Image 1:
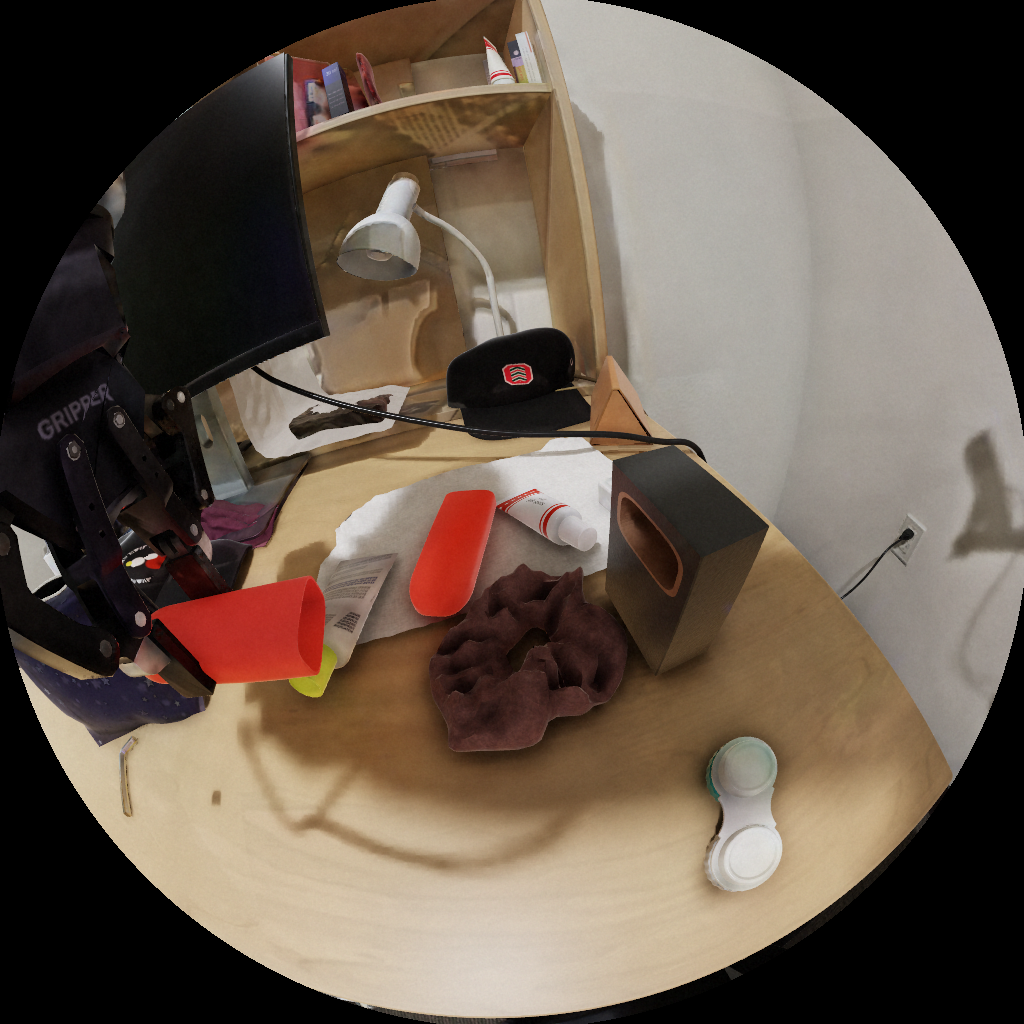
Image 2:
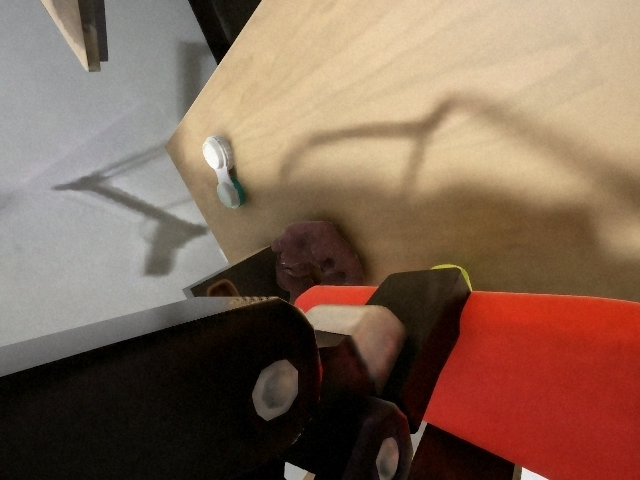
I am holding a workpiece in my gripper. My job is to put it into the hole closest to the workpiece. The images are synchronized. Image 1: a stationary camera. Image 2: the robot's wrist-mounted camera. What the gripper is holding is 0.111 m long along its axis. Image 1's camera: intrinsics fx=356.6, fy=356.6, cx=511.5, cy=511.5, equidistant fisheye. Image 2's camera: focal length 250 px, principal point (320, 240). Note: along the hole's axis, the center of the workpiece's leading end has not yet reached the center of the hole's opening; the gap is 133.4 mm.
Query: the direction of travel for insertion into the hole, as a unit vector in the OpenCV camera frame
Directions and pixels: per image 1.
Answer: [0.95, -0.27, 0.13]
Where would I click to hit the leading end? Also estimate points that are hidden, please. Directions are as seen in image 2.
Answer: (323, 329)
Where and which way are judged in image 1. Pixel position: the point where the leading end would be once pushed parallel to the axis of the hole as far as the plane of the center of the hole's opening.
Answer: (642, 528)
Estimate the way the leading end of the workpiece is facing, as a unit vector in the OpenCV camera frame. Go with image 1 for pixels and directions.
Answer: [0.96, -0.21, 0.18]
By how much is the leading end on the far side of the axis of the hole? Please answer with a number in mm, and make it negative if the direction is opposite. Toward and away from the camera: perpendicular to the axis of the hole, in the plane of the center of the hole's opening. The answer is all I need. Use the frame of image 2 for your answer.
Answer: -0.7
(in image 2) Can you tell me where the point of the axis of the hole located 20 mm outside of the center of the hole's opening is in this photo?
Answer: (237, 307)
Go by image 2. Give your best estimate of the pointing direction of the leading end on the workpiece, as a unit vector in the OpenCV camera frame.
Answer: [-0.57, 0.14, 0.81]
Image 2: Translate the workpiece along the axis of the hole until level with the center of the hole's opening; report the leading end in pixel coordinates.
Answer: (226, 313)
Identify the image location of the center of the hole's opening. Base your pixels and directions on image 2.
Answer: (229, 306)
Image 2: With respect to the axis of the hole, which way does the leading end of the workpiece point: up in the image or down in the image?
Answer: up
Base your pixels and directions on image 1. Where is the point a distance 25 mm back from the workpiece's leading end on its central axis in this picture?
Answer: (261, 631)
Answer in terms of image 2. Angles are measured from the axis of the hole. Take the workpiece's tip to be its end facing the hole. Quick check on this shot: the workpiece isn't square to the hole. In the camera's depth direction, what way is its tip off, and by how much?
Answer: Away from the camera, 3°
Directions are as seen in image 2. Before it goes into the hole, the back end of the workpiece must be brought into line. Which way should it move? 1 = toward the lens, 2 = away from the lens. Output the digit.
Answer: 2
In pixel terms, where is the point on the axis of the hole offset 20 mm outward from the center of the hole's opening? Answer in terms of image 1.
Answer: (601, 557)
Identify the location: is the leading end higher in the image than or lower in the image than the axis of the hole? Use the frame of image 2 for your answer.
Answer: lower
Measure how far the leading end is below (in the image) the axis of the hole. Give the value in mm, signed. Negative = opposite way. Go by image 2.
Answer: 5.6
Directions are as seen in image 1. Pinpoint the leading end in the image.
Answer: (312, 623)
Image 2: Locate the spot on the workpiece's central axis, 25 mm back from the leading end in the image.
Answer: (361, 339)
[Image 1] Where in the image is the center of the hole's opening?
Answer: (646, 541)
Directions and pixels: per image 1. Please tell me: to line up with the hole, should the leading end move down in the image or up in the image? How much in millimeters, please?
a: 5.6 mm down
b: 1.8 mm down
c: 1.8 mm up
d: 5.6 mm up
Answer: a
